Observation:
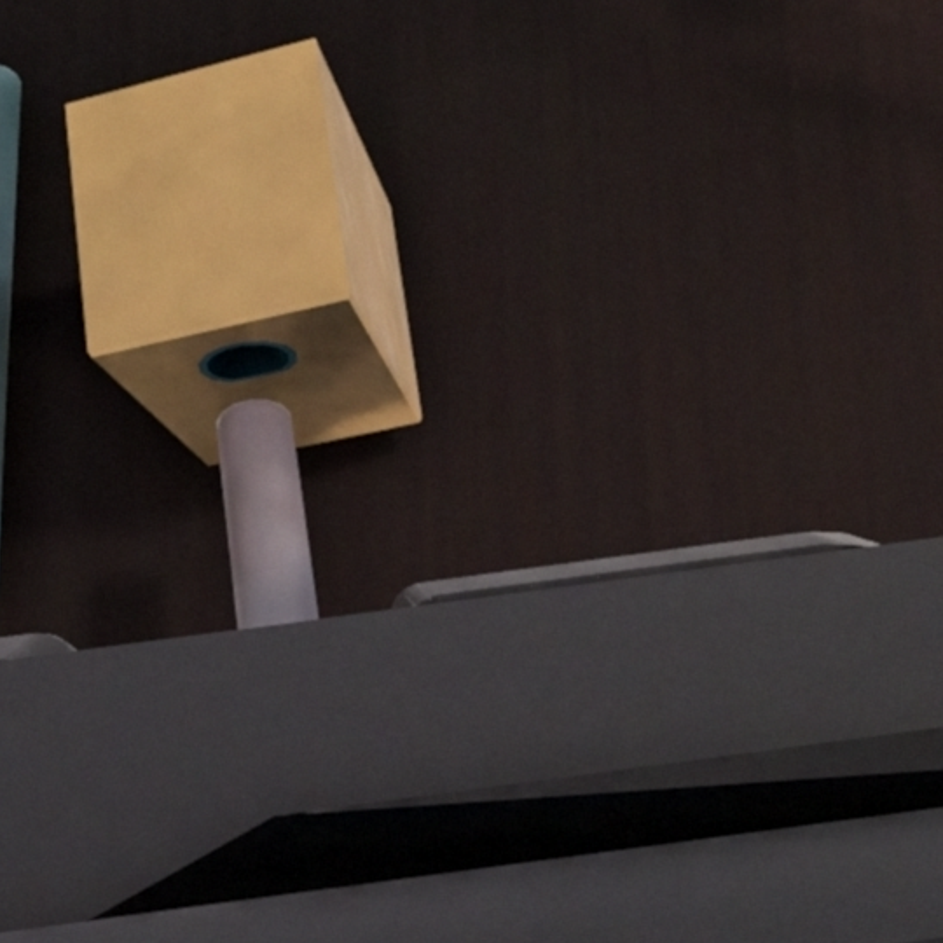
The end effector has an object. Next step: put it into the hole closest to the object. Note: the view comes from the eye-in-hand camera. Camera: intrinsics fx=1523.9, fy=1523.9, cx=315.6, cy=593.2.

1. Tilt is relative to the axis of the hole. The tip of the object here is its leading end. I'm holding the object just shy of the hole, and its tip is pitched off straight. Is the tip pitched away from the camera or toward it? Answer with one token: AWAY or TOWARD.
AWAY
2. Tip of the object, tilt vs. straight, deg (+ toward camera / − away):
-14°
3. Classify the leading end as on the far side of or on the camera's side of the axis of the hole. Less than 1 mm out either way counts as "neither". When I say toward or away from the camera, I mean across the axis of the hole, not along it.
camera's side
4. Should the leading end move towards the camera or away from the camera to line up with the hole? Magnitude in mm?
away, 1.6 mm
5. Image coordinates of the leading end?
(253, 421)
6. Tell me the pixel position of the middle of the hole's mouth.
(248, 362)
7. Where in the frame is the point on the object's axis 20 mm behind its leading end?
(274, 593)
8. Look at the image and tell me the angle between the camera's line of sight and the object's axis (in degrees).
54 degrees
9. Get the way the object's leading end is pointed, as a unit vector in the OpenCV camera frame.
[-0.12, -0.87, 0.48]
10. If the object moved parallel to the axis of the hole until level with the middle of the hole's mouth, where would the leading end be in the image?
(246, 356)
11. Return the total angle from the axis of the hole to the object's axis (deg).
14 degrees
